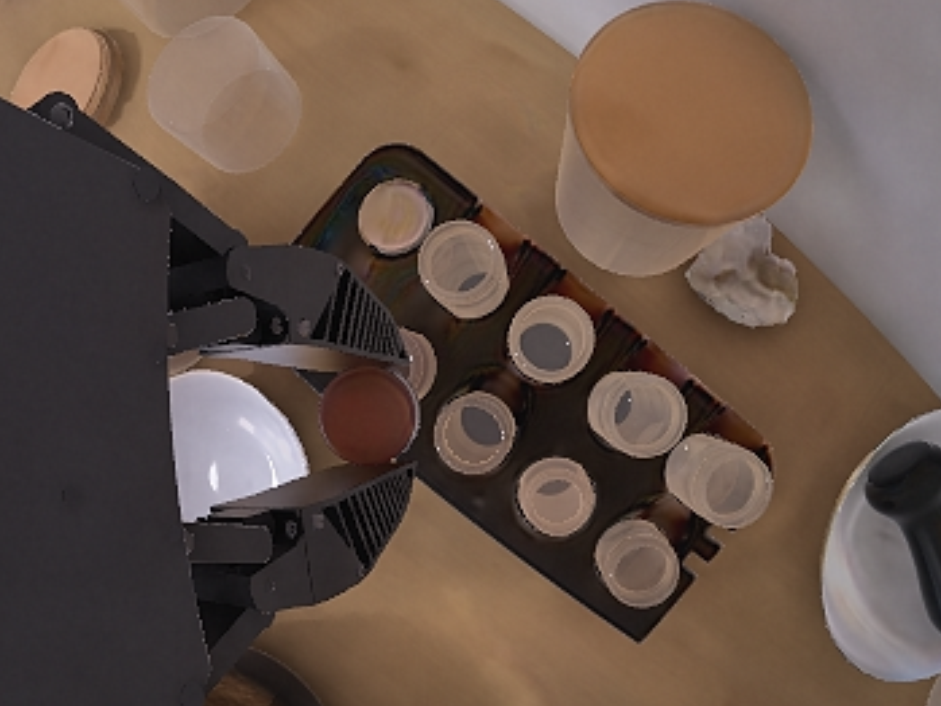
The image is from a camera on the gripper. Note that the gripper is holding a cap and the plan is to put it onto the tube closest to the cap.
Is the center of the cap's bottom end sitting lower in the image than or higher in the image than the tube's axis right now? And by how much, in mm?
lower, 15.4 mm
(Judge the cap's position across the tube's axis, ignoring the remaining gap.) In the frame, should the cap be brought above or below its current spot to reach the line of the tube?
Above
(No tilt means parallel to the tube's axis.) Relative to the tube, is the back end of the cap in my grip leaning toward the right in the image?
Yes
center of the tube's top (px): [379, 365]
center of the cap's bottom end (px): [372, 413]
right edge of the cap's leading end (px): [421, 413]
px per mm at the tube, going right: 2.8
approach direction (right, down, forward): [-0.13, -0.01, 0.99]
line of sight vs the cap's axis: 8.2 deg
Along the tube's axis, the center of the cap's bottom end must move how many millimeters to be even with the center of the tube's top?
Can't tell exactly from nearly end-on: about 9 to 32 mm. A look from the side would help.
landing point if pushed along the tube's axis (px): [383, 411]
